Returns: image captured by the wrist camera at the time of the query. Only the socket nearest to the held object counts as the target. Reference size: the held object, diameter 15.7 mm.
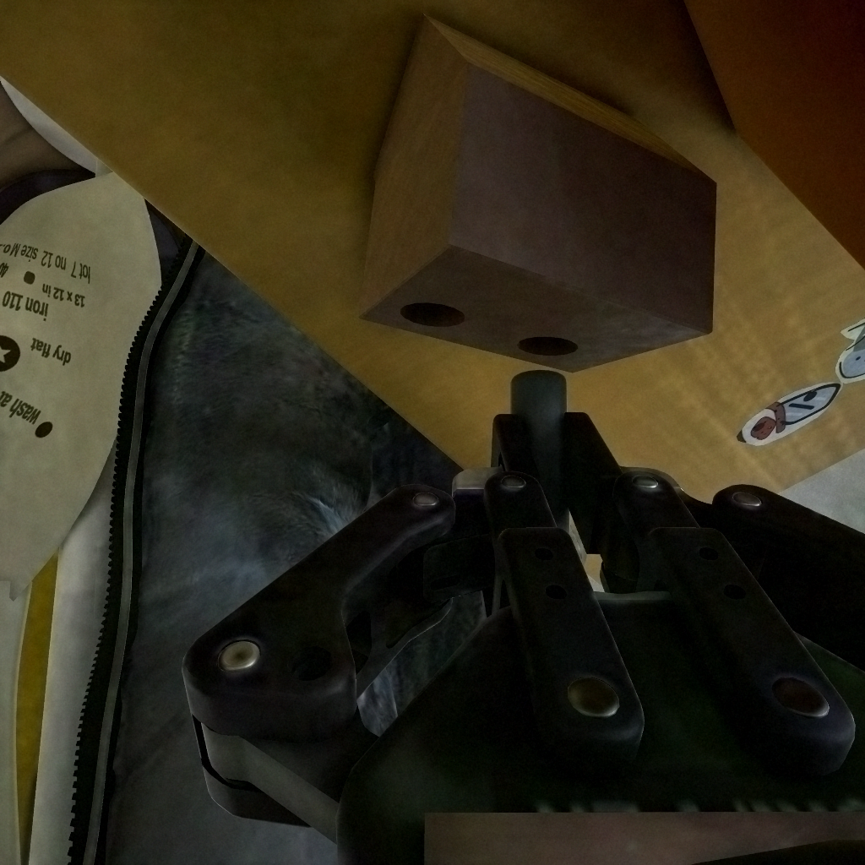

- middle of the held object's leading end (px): [538, 376]
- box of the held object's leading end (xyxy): [510, 367, 566, 384]
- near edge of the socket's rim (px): [548, 336]
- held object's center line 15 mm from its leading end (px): [538, 427]
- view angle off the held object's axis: 72°
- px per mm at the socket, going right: 3.5
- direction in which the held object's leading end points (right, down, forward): [0.03, -0.98, 0.22]
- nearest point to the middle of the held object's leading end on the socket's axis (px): [545, 377]
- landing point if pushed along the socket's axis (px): [540, 345]
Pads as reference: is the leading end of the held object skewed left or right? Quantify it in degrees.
1° right
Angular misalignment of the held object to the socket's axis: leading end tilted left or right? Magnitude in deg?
5° left
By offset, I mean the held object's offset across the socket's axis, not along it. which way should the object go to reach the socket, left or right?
right
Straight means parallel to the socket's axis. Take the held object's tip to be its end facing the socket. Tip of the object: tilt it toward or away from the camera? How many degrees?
Toward, 3°
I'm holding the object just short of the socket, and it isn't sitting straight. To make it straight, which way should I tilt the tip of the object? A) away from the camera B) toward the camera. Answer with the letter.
B
